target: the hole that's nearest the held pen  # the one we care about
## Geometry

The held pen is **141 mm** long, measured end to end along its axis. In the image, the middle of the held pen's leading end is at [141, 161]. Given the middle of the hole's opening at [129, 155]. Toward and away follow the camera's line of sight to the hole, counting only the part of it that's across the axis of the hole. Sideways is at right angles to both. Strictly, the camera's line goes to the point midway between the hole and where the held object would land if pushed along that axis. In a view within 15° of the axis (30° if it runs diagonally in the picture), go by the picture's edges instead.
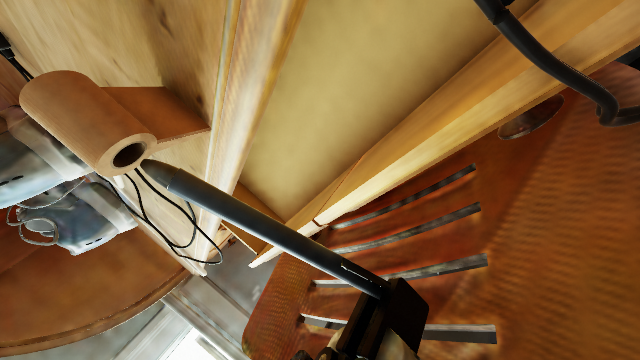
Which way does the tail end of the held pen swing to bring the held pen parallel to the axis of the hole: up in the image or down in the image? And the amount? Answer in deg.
14° down

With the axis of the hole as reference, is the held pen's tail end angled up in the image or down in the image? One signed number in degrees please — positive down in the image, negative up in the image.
-14

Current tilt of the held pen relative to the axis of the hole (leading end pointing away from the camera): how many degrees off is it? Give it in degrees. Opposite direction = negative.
-7

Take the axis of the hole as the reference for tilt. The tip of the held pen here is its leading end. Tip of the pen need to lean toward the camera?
No

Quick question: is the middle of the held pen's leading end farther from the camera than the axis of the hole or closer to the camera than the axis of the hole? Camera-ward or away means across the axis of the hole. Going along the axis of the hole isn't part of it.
farther

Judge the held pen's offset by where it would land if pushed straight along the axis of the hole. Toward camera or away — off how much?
3.9 mm away from the camera.
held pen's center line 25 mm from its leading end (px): [205, 195]
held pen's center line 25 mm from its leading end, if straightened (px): [193, 206]
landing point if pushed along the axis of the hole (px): [136, 157]
